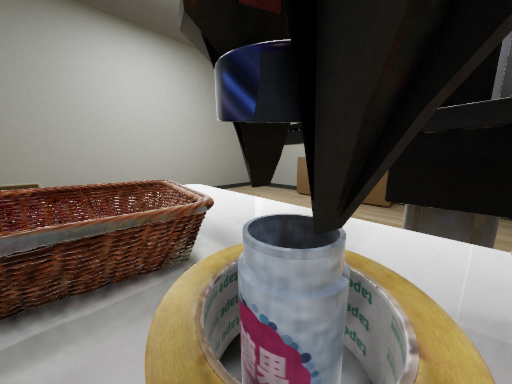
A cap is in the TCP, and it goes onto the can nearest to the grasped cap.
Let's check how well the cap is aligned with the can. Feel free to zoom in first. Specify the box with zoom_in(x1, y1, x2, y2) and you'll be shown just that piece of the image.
zoom_in(170, 0, 450, 280)
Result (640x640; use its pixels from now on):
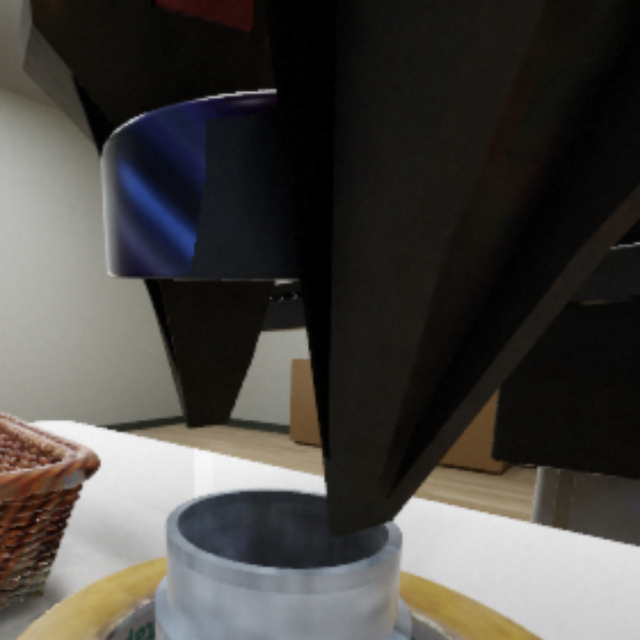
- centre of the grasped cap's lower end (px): (265,278)
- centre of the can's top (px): (278,520)
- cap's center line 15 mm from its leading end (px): (271,169)
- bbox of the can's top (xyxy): [166, 487, 402, 575]
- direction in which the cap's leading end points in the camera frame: [0.00, 0.93, 0.36]
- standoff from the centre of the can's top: 41 mm
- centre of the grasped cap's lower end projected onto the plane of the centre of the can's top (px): (261,521)
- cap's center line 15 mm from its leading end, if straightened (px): (266,175)
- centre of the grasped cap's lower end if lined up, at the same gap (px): (283,278)
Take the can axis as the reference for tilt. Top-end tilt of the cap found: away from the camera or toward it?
The top end is tilted 10° toward the camera.
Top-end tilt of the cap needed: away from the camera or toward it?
The top end needs tilting 10° away from the camera.
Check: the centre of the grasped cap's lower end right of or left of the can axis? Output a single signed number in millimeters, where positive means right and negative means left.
-3
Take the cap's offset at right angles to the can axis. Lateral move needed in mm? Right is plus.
3 mm
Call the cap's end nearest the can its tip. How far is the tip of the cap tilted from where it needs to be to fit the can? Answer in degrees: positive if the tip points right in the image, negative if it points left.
-3°
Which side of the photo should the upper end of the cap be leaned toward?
The left.
